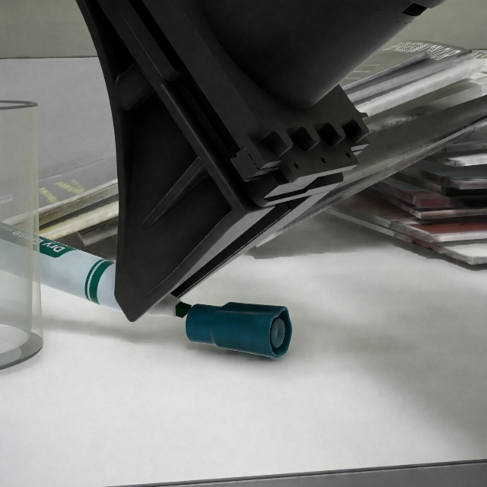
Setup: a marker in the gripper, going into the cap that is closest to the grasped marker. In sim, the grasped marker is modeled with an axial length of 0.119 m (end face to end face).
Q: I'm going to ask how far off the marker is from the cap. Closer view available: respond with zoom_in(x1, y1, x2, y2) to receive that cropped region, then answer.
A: zoom_in(140, 260, 240, 360)
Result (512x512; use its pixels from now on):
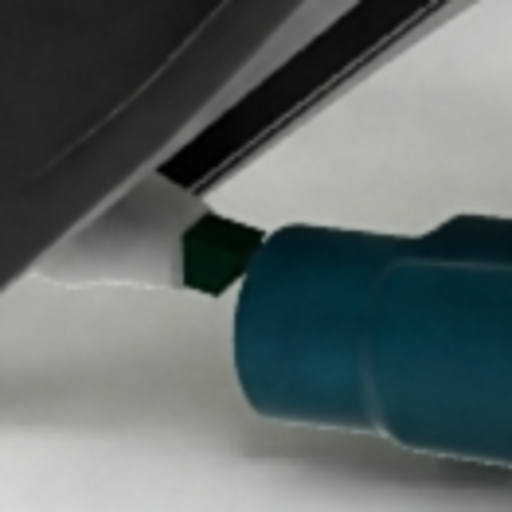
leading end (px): x=255, y=261
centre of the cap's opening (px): x=284, y=322
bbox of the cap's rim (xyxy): [236, 235, 330, 409]
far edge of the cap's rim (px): x=329, y=327
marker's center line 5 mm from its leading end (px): x=196, y=240
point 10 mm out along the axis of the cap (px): x=164, y=308
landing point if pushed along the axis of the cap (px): x=298, y=266
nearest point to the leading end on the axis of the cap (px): x=241, y=317
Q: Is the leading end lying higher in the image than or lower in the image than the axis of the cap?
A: higher
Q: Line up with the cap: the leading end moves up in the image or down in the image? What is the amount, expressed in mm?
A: down, 4 mm
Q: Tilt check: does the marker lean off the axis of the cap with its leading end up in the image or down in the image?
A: down
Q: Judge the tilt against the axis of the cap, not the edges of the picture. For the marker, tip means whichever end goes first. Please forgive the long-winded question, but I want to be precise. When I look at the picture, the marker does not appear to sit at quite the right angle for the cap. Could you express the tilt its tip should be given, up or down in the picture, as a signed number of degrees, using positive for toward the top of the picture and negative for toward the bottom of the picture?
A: +11°
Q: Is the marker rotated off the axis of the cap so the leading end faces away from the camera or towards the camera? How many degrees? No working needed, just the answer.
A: away, 3 deg
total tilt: 11 deg
